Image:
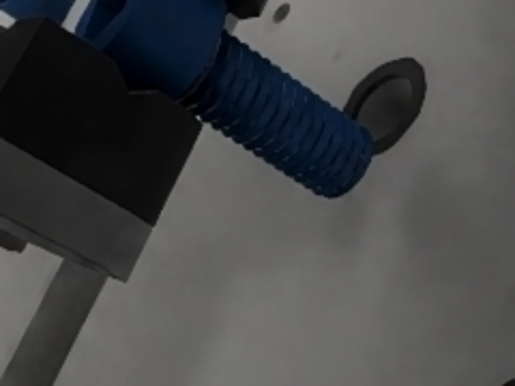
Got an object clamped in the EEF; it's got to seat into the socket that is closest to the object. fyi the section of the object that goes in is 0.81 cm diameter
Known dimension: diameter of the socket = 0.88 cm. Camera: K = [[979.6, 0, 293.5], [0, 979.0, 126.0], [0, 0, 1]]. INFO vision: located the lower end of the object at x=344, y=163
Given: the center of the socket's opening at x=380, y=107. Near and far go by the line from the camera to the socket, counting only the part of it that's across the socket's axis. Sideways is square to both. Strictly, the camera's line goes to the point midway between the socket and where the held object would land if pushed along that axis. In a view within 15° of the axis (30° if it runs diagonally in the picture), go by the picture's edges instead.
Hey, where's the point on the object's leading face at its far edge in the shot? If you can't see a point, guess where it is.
x=328, y=150
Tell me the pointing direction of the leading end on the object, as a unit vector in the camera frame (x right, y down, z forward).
[0.73, 0.49, 0.47]
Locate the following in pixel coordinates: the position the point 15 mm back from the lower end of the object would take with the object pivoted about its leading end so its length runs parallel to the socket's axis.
x=235, y=86
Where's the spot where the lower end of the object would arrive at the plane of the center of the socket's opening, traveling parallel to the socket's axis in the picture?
x=393, y=198
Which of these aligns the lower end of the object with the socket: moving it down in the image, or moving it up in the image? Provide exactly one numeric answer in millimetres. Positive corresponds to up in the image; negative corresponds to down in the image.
+7.0
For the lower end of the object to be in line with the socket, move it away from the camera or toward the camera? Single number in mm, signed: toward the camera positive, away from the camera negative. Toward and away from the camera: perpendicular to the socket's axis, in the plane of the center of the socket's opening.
-11.0
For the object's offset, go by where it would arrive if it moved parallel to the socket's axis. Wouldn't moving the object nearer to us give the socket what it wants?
No
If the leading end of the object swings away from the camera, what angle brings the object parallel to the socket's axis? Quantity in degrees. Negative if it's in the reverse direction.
+5
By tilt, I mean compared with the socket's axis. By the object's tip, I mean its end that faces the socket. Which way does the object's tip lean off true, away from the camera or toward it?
Toward
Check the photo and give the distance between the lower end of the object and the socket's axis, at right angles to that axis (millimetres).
13.0
